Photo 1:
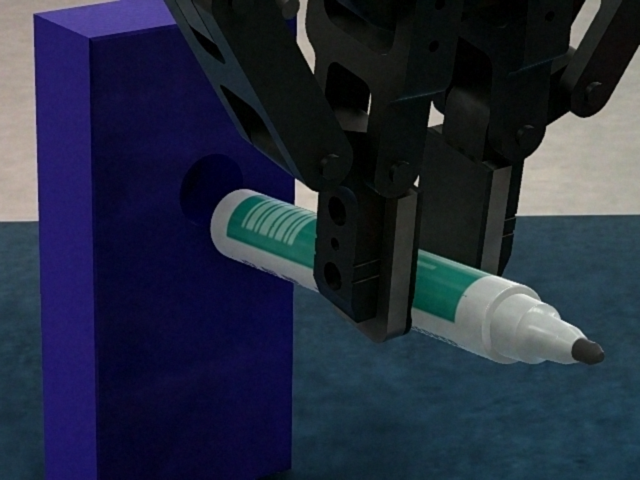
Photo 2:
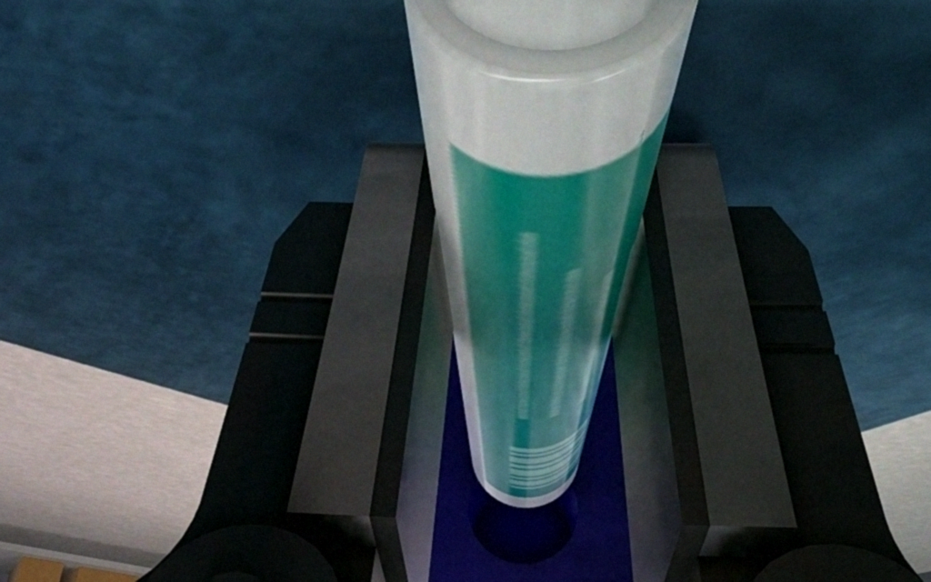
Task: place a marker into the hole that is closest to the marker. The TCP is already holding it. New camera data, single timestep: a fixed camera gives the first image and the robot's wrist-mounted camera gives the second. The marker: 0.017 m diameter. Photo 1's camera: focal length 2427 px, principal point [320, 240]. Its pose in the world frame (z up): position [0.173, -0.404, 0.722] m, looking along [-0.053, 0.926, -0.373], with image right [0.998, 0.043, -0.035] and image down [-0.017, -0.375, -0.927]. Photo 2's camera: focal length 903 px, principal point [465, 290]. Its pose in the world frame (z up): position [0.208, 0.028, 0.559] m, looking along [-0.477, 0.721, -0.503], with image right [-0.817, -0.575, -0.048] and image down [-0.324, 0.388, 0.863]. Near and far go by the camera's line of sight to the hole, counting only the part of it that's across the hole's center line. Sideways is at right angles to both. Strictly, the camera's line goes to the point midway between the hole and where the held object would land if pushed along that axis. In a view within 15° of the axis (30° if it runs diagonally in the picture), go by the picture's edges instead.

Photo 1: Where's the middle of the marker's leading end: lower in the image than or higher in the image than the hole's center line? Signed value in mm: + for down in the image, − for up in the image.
4
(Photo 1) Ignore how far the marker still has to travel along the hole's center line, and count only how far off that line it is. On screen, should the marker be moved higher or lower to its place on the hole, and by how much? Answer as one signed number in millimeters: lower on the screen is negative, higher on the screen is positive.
+4 mm
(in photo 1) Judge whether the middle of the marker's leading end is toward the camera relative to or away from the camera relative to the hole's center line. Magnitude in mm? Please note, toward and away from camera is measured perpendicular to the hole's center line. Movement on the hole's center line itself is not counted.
Away, 3 mm
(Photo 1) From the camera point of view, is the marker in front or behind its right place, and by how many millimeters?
Behind, 3 mm
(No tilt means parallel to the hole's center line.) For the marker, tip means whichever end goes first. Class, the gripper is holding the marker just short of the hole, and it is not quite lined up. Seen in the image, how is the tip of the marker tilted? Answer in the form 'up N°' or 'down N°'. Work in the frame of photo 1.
down 3.8°
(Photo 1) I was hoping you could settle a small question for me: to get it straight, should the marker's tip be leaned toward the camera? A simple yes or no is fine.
Yes
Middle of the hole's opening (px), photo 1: [211, 190]
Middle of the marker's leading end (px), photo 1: [239, 223]
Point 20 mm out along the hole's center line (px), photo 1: [257, 213]
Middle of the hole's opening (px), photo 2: [522, 507]
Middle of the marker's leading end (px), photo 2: [525, 454]
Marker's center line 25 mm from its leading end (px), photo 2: [527, 405]
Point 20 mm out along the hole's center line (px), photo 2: [523, 468]
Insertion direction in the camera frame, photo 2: [0.05, 0.50, 0.86]
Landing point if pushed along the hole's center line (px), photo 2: [524, 479]
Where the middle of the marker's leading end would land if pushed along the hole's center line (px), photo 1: [212, 209]
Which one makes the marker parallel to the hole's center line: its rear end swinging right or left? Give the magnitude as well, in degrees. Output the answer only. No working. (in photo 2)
Left, 0.5°
